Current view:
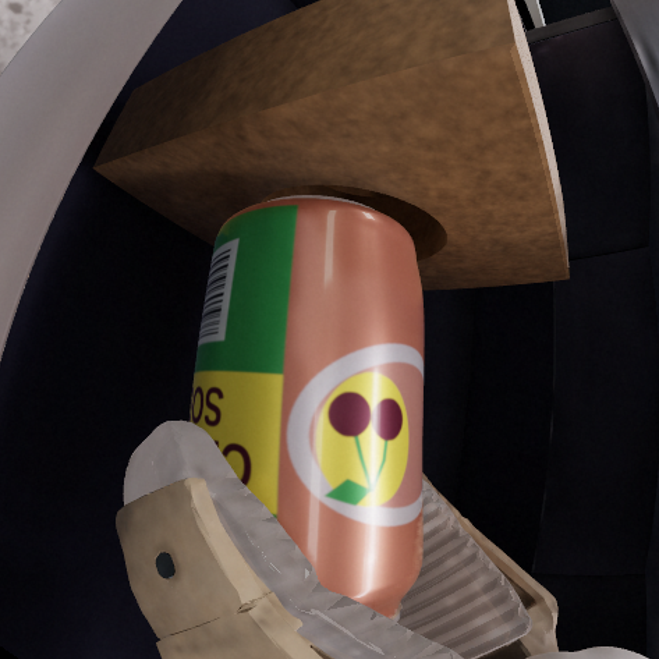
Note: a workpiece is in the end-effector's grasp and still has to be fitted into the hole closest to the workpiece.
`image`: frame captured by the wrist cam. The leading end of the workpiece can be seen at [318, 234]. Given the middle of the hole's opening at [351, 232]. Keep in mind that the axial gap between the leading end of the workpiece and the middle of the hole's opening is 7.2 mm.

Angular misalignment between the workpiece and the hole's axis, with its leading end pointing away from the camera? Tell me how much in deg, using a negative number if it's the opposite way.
5

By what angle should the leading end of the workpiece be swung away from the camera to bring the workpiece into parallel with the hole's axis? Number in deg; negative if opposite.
-5

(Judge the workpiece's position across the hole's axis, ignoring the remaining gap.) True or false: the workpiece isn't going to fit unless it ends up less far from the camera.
False

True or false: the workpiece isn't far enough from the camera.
True

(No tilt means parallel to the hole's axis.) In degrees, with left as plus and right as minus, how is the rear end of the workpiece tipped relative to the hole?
-7°

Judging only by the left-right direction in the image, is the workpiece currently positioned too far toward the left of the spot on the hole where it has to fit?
Yes

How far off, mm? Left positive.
11.5 mm
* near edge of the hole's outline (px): [363, 188]
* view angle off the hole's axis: 67°
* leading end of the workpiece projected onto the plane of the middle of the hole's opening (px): [322, 215]
